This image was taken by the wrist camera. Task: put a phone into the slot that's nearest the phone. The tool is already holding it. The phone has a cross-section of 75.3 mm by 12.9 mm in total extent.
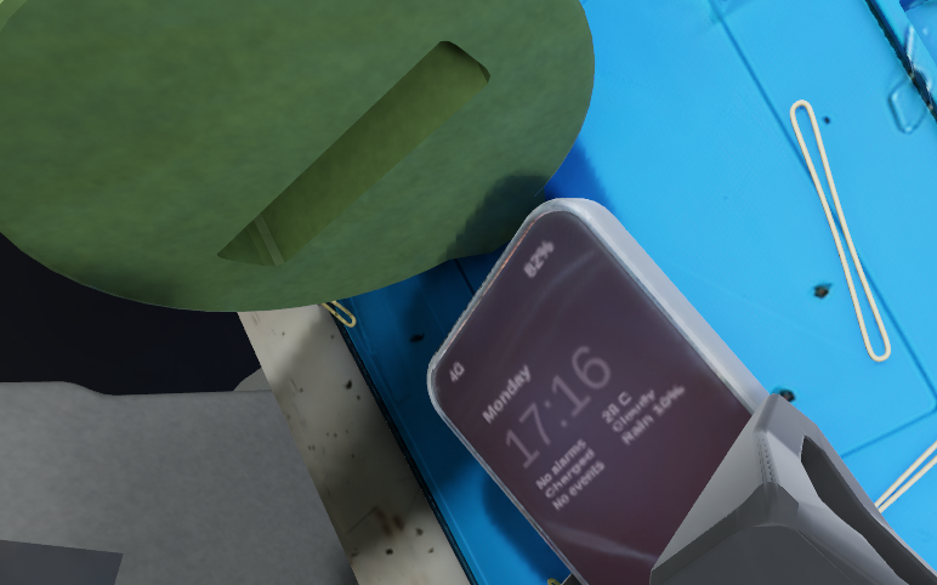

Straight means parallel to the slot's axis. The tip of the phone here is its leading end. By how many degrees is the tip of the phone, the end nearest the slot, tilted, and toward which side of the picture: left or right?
13.6° to the left
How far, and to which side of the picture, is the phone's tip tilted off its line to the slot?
13.6° to the left
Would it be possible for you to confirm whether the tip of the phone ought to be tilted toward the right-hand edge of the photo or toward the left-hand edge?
It ought to be tilted toward the right-hand edge.
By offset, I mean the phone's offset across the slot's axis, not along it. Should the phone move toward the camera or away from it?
toward
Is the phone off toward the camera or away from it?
away
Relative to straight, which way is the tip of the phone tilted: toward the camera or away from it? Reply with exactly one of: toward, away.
away
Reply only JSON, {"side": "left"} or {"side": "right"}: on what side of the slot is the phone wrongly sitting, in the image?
{"side": "right"}
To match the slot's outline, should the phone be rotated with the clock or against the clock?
with
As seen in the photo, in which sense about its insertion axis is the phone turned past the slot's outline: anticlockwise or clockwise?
anticlockwise
